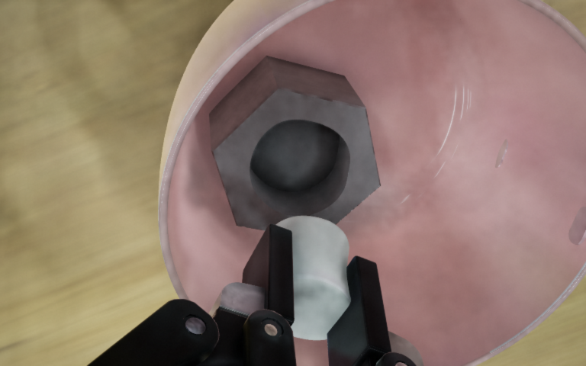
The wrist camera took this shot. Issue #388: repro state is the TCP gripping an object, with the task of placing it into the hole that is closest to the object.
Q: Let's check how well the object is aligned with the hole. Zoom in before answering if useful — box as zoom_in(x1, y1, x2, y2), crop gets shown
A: zoom_in(110, 0, 460, 350)
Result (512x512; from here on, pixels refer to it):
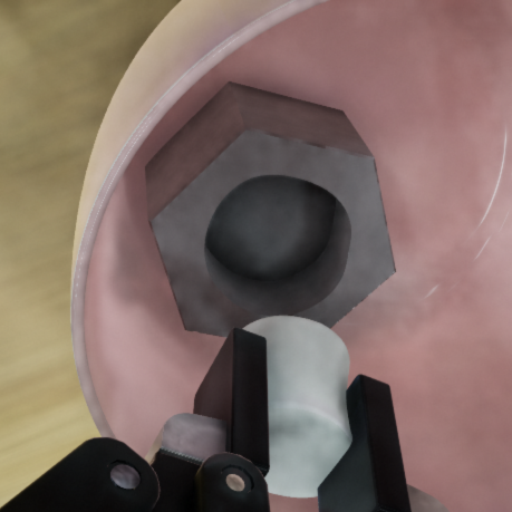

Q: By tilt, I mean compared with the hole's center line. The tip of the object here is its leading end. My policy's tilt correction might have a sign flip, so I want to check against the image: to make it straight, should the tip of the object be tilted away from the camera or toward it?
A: The tip should be tilted away from the camera.

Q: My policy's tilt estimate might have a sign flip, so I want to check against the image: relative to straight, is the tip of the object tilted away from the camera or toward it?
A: The tip is tilted toward the camera.

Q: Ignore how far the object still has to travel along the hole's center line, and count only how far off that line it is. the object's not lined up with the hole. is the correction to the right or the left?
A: to the right

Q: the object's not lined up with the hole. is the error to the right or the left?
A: to the left

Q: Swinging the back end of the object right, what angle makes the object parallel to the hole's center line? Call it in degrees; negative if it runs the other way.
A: 12

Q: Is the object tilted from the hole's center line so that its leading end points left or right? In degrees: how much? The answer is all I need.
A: 12 deg right

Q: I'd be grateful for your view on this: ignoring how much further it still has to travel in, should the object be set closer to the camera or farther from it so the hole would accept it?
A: closer

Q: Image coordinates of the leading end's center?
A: [285, 358]

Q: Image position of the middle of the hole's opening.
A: [276, 247]

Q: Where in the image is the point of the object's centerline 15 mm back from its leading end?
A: [284, 407]

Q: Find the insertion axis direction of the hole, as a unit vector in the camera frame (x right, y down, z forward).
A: [-0.14, -0.46, 0.87]

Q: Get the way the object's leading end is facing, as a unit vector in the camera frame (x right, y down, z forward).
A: [0.03, -0.62, 0.78]

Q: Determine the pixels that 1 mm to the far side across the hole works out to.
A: 3.9

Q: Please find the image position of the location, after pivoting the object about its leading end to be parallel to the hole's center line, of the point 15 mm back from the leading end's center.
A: [296, 397]

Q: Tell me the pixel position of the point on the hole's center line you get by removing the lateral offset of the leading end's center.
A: [286, 276]

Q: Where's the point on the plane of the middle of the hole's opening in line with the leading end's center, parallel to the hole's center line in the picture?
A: [276, 326]
